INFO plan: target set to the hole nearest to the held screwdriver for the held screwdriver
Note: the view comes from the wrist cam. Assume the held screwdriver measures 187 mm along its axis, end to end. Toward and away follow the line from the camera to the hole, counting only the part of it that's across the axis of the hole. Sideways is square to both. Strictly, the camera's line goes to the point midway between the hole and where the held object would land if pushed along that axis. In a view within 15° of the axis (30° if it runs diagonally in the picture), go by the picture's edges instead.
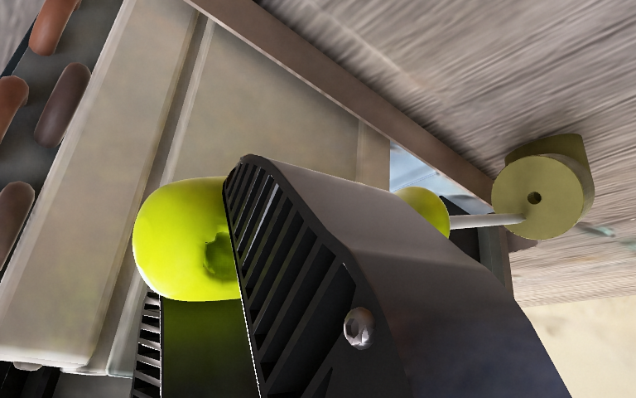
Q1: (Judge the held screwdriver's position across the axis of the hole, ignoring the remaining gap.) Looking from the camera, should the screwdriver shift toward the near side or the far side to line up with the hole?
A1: Near side
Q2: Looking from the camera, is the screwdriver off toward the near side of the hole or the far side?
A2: Far side
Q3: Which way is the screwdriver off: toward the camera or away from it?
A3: Away from the camera, 8 mm.
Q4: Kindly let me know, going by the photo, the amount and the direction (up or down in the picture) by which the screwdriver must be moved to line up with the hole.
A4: Up, 7 mm
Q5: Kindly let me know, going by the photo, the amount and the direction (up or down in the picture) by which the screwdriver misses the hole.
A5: Down, 7 mm
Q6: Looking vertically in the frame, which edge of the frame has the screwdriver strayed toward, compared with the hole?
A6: The bottom edge
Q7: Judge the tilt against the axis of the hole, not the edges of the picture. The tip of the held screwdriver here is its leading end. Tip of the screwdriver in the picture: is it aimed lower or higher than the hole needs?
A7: lower
